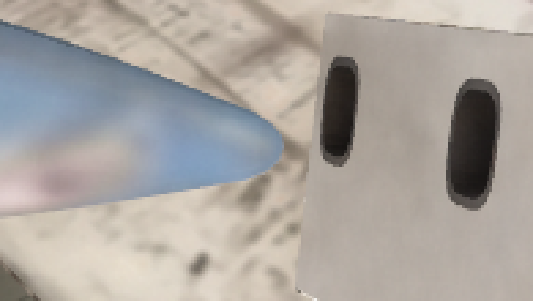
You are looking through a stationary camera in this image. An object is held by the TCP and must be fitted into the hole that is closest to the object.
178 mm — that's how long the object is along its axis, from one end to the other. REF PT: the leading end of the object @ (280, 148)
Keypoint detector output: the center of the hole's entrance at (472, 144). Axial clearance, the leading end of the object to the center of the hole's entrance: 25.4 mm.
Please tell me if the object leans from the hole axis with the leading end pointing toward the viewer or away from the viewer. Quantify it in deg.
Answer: 2 degrees away

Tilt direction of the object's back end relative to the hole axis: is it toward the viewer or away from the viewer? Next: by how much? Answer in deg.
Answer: 2 degrees toward

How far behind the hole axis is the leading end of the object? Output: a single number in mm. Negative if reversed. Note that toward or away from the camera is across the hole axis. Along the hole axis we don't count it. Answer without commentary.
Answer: 0.4

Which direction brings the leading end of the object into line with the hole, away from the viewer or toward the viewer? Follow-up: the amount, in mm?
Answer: 0.4 mm toward
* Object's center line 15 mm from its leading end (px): (129, 133)
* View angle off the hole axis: 52 degrees
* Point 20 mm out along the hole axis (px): (329, 135)
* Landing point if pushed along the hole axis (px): (469, 156)
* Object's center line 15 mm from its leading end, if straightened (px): (127, 141)
